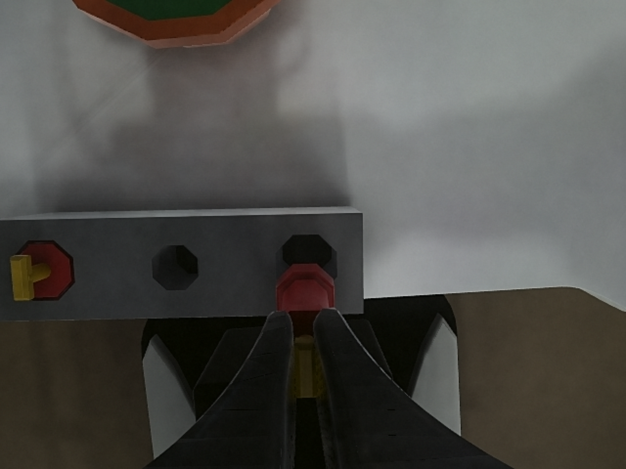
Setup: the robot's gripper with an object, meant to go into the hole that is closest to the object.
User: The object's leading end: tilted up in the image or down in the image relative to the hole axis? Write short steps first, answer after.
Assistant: Leading end at (305, 289)
50 mm back along its center line: (305, 363)
If it were straight, that would be at (303, 336)
The difference has a component of 27.9 px down in the image
At about 4.01 px/mm, that's 27.9 / 4.01 = 7.0 mm
Its tail end leans asin(7.0 / 50) = 8° that way, so its leading end points up in the image
Final answer: up

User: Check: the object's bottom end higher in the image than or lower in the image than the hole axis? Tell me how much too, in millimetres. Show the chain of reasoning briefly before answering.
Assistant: Leading end at (305, 289), hole at (306, 265)
Gap along the axis ≈ 3.4 mm
Pushed straight in, it lands at (305, 286)
Its miss has a component of 21.8 px down in the image
Scale that way ≈ 2.8 px/mm
Offset = 21.8 / 2.8 = 7.8 mm
Final answer: 7.8 mm lower

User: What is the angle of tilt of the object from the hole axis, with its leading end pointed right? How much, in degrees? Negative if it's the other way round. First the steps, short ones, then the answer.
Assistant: Leading end at (305, 289)
50 mm back along its center line: (305, 363)
If it were straight, that would be at (303, 336)
The difference has a component of 2.3 px right
At about 4.16 px/mm, that's 2.3 / 4.16 = 0.6 mm
Its tail end leans asin(0.6 / 50) = 1° that way, so its leading end points left
Final answer: -1
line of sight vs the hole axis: 10°
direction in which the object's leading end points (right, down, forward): [-0.02, -0.25, 0.97]
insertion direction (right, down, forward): [-0.01, -0.11, 0.99]
